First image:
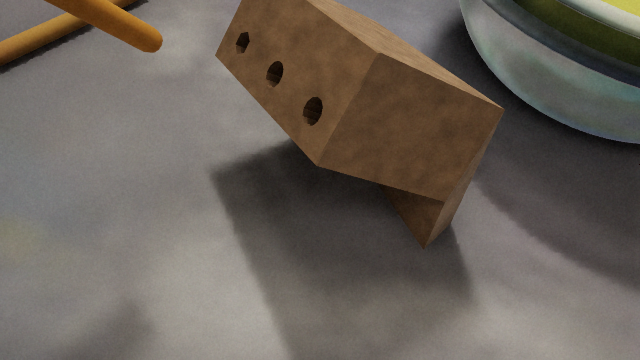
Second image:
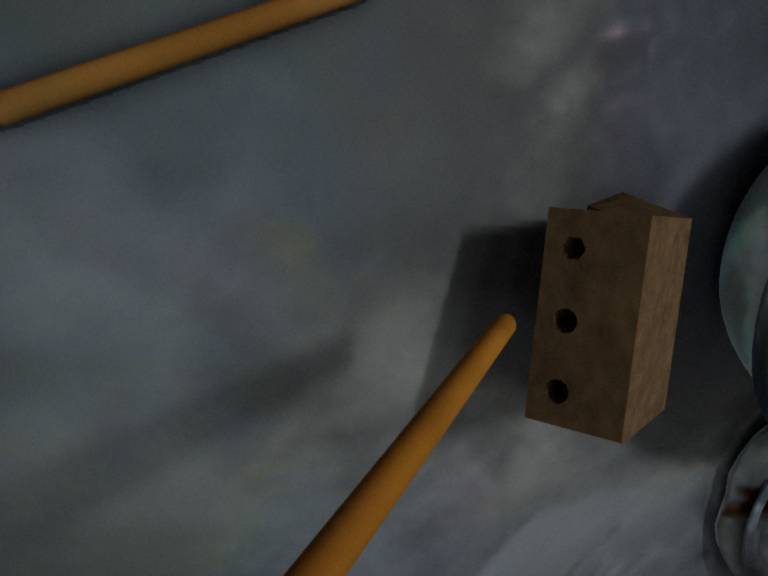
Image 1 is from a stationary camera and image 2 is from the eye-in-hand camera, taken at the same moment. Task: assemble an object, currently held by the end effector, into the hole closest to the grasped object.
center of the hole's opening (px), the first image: (274, 74)
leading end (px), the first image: (155, 43)
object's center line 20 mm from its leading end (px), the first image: (92, 9)
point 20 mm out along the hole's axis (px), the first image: (214, 51)
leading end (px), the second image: (506, 322)
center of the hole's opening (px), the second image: (564, 321)
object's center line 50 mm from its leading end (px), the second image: (444, 404)
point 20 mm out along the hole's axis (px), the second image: (539, 328)
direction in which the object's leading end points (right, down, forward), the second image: [0.42, -0.31, 0.85]
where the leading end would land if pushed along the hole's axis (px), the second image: (553, 310)
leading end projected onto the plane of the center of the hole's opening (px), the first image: (264, 82)

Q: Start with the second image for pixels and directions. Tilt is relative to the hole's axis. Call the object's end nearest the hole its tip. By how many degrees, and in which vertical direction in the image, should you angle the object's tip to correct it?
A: 16° down

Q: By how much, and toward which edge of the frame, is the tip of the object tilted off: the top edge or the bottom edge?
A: 16° toward the top edge

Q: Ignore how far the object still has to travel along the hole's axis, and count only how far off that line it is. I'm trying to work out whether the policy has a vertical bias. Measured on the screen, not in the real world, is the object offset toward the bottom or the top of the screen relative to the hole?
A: Top

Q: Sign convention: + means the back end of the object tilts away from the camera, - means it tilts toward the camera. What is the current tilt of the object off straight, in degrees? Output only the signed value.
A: -5

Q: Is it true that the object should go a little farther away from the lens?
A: No

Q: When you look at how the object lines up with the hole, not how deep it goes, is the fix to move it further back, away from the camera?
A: No

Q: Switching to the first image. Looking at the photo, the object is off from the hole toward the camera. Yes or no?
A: No

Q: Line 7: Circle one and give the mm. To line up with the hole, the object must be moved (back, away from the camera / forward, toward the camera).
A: Forward, toward the camera, 3.5 mm
